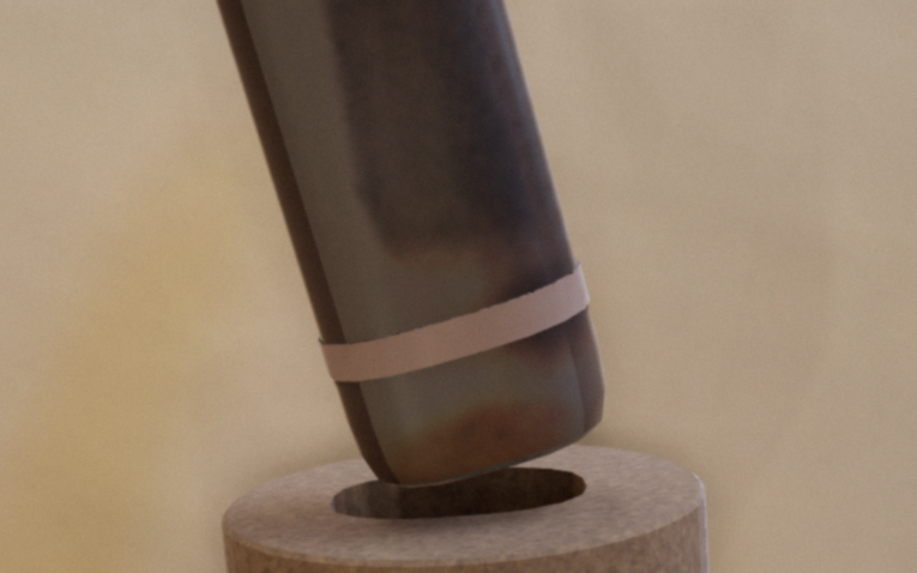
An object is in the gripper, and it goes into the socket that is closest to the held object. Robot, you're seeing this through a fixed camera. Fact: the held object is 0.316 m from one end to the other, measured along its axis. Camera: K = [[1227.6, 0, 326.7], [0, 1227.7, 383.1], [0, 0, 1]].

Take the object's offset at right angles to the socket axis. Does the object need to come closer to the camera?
No.
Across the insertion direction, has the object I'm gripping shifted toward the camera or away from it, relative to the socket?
It has shifted toward the camera.
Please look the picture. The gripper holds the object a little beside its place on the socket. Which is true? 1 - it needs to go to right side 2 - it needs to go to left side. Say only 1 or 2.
2
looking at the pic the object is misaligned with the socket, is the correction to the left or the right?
to the left
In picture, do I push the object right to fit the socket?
No
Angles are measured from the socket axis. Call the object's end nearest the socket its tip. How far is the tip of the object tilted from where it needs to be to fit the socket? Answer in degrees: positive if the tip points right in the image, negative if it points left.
+11.5°
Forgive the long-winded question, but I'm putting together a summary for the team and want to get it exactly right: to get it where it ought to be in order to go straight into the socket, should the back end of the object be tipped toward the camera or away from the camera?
Away
